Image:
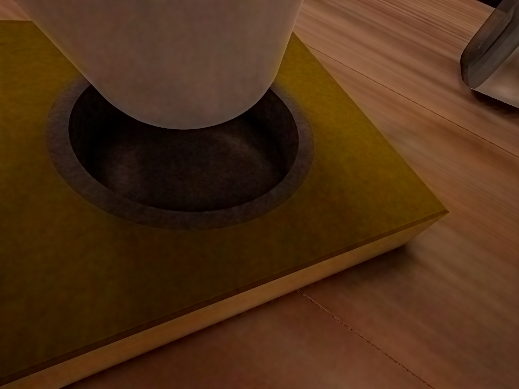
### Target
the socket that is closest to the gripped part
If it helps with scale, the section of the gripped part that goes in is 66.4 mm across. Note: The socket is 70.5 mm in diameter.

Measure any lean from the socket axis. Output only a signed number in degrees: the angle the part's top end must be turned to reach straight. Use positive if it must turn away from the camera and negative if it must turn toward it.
14
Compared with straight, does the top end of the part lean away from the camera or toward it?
toward
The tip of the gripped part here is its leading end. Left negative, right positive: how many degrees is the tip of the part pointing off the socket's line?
9°
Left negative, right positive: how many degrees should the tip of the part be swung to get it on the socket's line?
-9°
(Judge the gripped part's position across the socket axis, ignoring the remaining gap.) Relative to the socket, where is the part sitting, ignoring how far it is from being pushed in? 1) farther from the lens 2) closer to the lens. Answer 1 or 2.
1
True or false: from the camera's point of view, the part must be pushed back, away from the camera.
False
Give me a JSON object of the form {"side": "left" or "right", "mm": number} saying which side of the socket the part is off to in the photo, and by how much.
{"side": "left", "mm": 2.3}
